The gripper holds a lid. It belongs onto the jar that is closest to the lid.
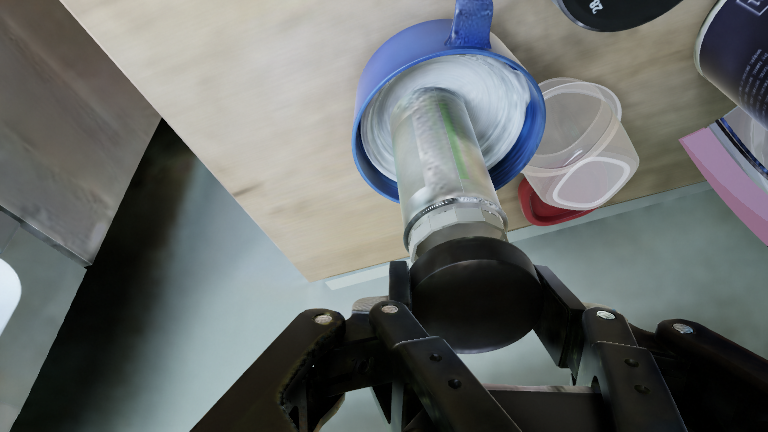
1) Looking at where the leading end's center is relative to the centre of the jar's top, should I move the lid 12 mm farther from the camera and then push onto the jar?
Not yet. Tilt the lid's back end 13.6° farther from the camera, pivoting on its leading end. Then make that move, and push it straight on.

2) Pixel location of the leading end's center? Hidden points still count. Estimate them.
[469, 287]

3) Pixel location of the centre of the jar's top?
[459, 252]

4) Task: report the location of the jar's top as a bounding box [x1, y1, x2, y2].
[410, 220, 508, 279]

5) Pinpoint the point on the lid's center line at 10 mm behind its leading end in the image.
[473, 307]

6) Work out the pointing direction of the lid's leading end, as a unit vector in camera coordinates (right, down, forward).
[0.01, -0.58, 0.82]

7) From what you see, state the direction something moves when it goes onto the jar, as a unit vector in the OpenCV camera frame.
[-0.08, -0.74, 0.67]
